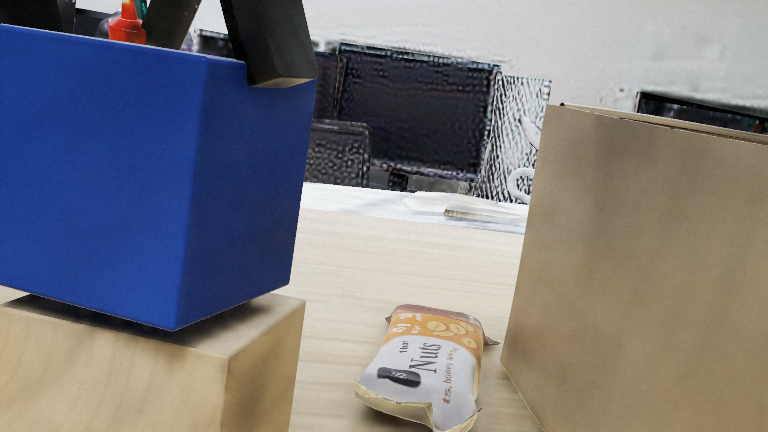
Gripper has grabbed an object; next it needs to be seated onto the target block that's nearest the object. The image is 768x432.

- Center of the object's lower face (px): [137, 281]
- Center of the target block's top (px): [166, 301]
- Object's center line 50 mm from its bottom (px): [162, 53]
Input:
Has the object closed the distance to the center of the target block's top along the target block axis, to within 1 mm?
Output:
No
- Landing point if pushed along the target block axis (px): [135, 300]
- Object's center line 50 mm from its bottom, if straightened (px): [161, 52]
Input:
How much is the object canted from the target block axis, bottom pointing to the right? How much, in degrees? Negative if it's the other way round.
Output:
-0.4
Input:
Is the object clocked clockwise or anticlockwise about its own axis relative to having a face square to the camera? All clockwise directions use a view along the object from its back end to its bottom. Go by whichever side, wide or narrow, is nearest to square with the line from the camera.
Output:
Clockwise
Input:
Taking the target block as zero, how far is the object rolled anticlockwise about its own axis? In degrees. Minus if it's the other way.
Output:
-6.9
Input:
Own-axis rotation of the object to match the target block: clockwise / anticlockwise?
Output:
Anticlockwise
